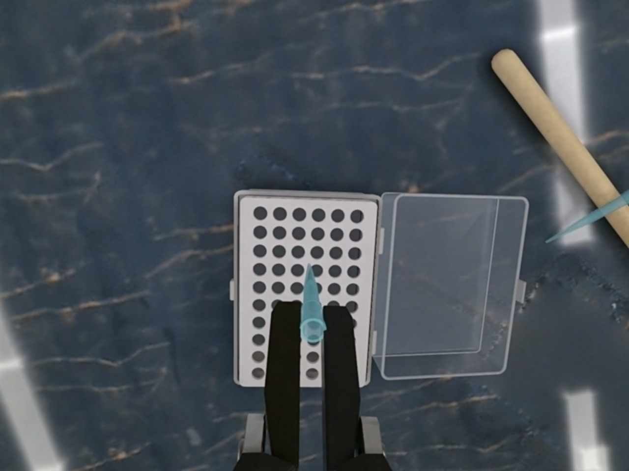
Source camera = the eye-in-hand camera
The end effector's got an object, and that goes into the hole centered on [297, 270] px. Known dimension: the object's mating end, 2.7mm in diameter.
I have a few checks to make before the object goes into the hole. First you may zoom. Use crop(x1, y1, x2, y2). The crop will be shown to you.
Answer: crop(250, 200, 350, 300)
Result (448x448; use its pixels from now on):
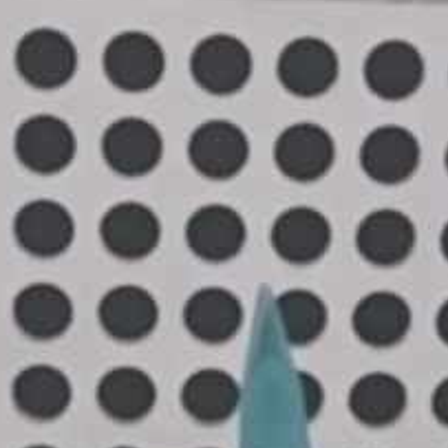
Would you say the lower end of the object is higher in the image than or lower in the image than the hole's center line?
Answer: Higher
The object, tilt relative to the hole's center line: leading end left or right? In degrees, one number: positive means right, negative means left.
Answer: 1
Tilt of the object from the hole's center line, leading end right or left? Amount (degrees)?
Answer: Right, 1°
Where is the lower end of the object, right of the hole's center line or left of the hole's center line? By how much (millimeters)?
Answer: Right, 6.1 mm
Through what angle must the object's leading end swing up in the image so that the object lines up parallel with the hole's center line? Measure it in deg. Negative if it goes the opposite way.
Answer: -5
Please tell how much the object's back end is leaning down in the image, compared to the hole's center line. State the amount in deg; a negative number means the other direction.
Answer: 5
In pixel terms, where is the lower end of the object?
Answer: (265, 289)
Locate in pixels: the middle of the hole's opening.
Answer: (213, 316)
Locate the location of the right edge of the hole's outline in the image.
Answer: (244, 316)
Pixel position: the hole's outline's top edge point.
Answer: (212, 286)
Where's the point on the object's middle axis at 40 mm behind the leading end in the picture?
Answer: (273, 428)
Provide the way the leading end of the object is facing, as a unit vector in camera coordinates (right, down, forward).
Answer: [-0.03, -0.25, 0.97]
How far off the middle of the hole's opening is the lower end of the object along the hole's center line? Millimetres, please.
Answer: 11.6 mm
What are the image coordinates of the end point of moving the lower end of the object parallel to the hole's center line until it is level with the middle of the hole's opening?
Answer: (261, 265)
